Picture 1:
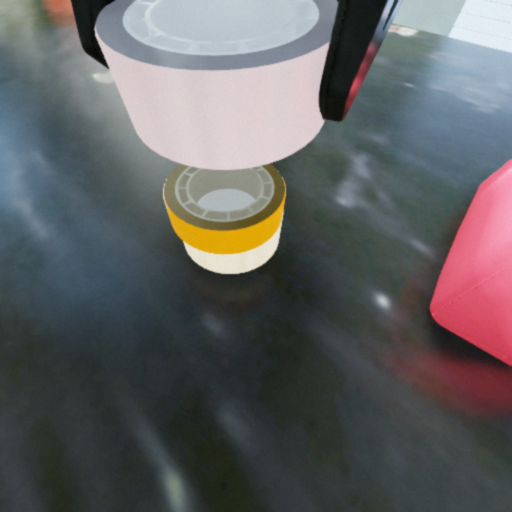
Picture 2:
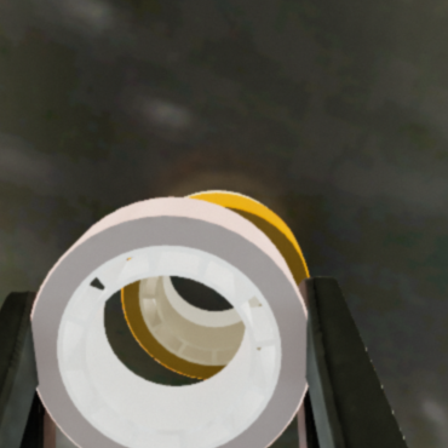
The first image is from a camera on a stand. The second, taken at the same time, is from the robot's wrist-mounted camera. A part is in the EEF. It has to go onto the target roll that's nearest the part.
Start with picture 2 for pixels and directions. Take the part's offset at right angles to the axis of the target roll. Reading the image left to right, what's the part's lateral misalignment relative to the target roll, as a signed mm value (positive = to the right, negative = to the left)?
-8 mm

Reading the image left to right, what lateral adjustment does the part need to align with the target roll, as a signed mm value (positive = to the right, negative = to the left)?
+8 mm

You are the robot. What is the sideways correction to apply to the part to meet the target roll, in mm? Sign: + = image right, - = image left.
+8 mm

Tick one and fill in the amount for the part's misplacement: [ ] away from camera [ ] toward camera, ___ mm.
Toward camera, 7 mm

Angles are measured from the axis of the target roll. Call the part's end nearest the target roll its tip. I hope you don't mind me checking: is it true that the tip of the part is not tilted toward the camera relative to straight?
Yes
